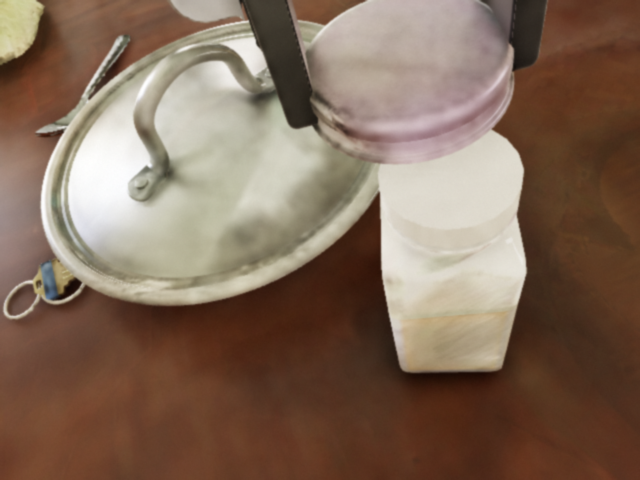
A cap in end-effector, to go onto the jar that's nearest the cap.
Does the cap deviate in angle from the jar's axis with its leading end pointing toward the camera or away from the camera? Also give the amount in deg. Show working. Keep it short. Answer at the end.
Leading end at x=406, y=89
10 mm back along its center line: x=402, y=52
If it were straight, that would be at x=403, y=51
The difference has a component of 0.6 px toward the camera
At about 3.09 px/mm, that's 0.6 / 3.09 = 0.2 mm
Its back end leans asin(0.2 / 10) = 1° that way, so its leading end points away from the camera
Answer: 1° away

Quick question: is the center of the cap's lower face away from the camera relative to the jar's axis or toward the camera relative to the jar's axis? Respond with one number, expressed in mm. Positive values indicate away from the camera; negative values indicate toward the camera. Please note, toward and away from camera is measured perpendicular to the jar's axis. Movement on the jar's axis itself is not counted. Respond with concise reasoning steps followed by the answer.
Leading end at x=406, y=89, jar at x=448, y=171
Gap along the axis ≈ 32.8 mm
Pushed straight on, it lands at x=413, y=184
Its miss has a component of 11.3 px toward the camera
Scale that way ≈ 2.81 px/mm
Offset = 11.3 / 2.81 = 4.0 mm
Answer: -4.0

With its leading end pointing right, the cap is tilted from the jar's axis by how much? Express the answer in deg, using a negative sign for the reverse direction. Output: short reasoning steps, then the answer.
Leading end at x=406, y=89
10 mm back along its center line: x=402, y=52
If it were straight, that would be at x=403, y=51
The difference has a component of 0.9 px left
At about 4.95 px/mm, that's 0.9 / 4.95 = 0.2 mm
Its back end leans asin(0.2 / 10) = 1° that way, so its leading end points right
Answer: 1
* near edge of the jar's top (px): x=451, y=229
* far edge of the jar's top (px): x=445, y=121
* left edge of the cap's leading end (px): x=308, y=99
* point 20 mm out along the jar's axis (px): x=449, y=116
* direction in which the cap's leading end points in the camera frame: [0.21, 0.53, 0.82]
